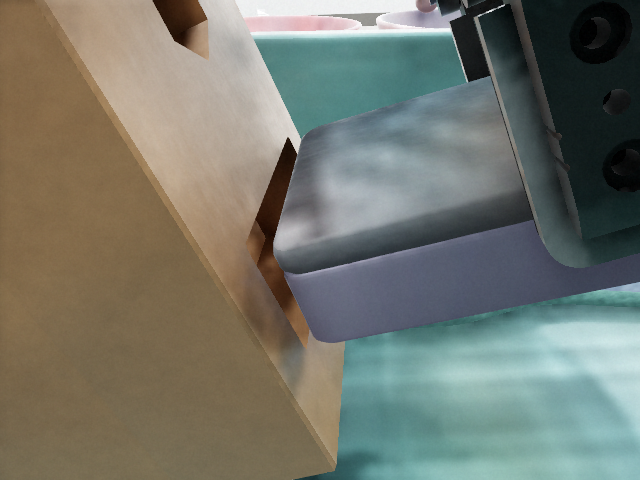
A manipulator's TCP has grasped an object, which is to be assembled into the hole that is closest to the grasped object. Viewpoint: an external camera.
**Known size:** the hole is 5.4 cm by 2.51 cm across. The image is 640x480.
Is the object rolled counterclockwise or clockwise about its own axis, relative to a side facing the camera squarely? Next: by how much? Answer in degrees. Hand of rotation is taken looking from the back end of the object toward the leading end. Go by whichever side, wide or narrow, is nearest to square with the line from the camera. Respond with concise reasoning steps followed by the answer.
Across its leading end, its midline runs from (286, 181) to (322, 266)
Square to the camera, that would run from (292, 174) to (318, 276)
So it's rolled about 30° counterclockwise
=> Counterclockwise, 30°
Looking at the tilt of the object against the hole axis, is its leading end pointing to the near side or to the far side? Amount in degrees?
Near side, 1°
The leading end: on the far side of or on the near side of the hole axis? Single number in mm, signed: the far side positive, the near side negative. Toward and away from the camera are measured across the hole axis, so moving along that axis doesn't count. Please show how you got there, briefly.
Leading end at (305, 225), hole at (295, 227)
Gap along the axis ≈ 2.8 mm
Pushed straight in, it lands at (294, 229)
Its miss has a component of 2.4 px to the near side
Scale that way ≈ 1.41 px/mm
Offset = 2.4 / 1.41 = 1.7 mm
=> -1.7
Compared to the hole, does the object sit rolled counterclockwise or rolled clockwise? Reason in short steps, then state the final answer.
Across its leading end, its midline runs from (286, 181) to (322, 266)
Matched to the hole, that would run from (286, 179) to (322, 267)
So it's rolled about 3° counterclockwise
=> Counterclockwise
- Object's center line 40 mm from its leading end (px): (492, 178)
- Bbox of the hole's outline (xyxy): [244, 135, 327, 350]
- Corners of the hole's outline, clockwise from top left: (288, 135), (327, 216), (306, 350), (244, 245)
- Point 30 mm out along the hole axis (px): (425, 181)
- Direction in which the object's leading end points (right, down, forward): [-0.94, 0.23, 0.25]
